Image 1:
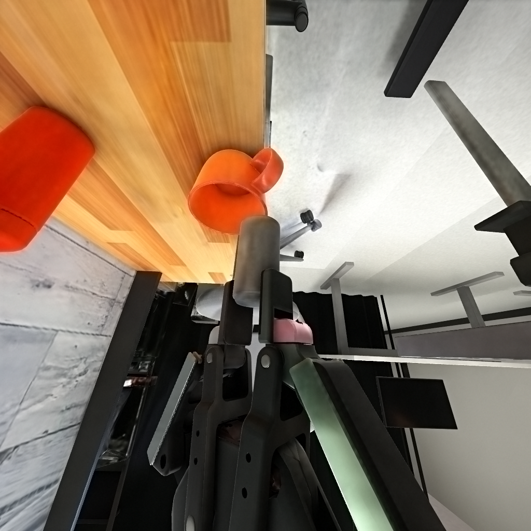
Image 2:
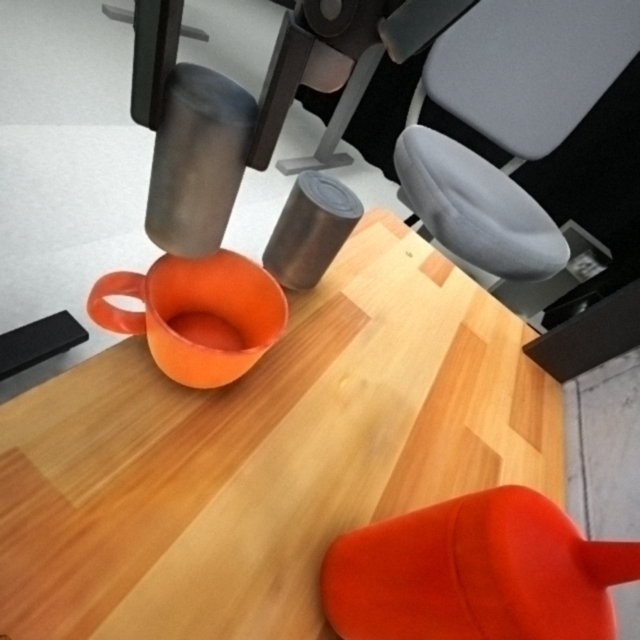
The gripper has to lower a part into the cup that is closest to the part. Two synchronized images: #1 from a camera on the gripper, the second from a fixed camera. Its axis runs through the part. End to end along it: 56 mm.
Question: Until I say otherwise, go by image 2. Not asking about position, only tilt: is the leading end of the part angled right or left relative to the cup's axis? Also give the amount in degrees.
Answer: 0 degrees
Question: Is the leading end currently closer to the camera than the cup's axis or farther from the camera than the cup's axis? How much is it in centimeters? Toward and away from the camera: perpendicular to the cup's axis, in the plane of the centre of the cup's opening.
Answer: Farther, 1.3 cm
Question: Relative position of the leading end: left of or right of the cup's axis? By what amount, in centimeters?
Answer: Left, 2.0 cm
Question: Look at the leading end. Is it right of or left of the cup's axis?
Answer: Left
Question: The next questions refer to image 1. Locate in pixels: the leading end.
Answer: (260, 227)
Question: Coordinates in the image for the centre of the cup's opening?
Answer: (228, 213)
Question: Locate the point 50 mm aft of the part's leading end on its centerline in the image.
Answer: (256, 295)
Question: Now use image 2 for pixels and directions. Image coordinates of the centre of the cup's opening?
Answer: (223, 294)
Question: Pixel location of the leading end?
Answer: (184, 234)
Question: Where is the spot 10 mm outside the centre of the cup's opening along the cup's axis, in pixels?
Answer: (229, 277)
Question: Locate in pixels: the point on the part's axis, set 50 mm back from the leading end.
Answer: (214, 104)
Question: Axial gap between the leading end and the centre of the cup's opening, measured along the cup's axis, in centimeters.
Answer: 1.2 cm
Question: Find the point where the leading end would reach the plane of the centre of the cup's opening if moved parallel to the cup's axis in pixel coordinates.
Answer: (179, 257)
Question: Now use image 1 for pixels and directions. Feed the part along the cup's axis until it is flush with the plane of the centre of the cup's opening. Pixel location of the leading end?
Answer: (261, 213)
